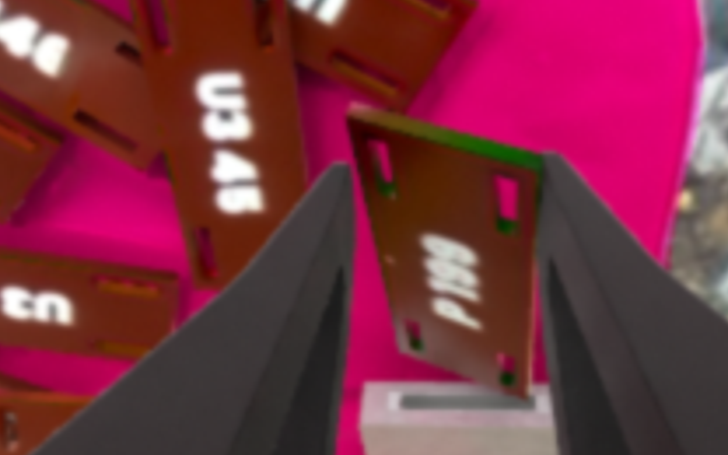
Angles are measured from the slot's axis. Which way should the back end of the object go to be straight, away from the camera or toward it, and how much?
Away from the camera, 7.0 degrees.
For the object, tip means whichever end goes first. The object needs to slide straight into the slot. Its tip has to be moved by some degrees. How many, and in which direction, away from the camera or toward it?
7.0 degrees, toward the camera.
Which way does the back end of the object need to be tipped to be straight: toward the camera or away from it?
The back end needs to be tipped away from the camera.
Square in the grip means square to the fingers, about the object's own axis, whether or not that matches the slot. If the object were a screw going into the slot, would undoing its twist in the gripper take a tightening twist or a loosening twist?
It would take a loosening twist of 21.4 degrees.
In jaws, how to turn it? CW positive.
-21.4°
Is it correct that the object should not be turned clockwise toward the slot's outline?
Yes
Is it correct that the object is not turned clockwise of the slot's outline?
No
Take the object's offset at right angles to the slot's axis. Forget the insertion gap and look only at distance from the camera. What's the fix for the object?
Move it toward the camera.
